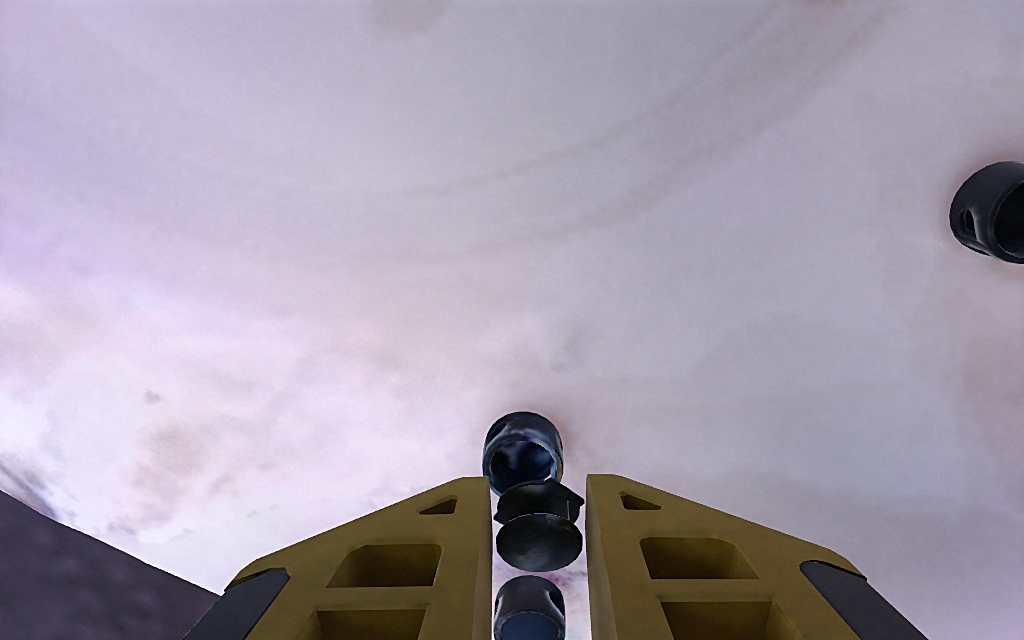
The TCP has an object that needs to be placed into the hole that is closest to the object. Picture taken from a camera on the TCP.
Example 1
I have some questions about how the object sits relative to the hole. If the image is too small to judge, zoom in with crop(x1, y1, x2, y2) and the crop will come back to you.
crop(420, 300, 700, 580)
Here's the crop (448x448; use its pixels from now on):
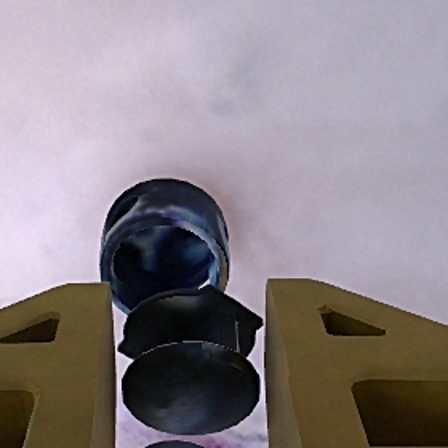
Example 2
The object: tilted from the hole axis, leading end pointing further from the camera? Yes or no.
No
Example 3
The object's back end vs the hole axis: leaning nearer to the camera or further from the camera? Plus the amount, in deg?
15° further
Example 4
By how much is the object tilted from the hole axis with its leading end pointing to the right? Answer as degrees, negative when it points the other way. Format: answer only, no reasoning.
-1
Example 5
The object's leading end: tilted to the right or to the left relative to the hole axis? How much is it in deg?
1° left
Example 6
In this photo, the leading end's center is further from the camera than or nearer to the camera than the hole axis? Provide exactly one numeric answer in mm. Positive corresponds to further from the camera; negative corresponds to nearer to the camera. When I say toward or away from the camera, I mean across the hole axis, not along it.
-8.5
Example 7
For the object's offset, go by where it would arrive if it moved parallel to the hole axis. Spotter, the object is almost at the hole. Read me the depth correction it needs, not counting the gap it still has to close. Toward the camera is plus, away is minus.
-8.5 mm
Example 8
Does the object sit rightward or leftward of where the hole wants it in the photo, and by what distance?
Rightward, 2.8 mm
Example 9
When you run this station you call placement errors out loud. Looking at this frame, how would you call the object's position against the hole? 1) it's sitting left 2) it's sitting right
2
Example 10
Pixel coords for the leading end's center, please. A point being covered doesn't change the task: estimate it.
(189, 330)
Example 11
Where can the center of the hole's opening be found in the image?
(164, 274)
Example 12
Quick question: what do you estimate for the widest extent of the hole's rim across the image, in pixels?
107
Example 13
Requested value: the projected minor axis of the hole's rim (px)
91
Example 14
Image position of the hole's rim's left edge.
(110, 273)
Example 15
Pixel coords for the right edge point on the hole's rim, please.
(218, 274)
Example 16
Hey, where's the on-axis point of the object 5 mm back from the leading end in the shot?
(190, 373)
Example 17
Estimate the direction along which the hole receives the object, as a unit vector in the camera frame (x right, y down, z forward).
[0.03, -0.35, 0.94]
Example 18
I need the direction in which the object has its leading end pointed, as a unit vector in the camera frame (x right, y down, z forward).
[0.01, -0.59, 0.81]
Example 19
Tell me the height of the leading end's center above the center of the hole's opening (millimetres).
21.9
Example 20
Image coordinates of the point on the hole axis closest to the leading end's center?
(160, 397)
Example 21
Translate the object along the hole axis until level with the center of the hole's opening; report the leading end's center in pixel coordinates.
(187, 214)
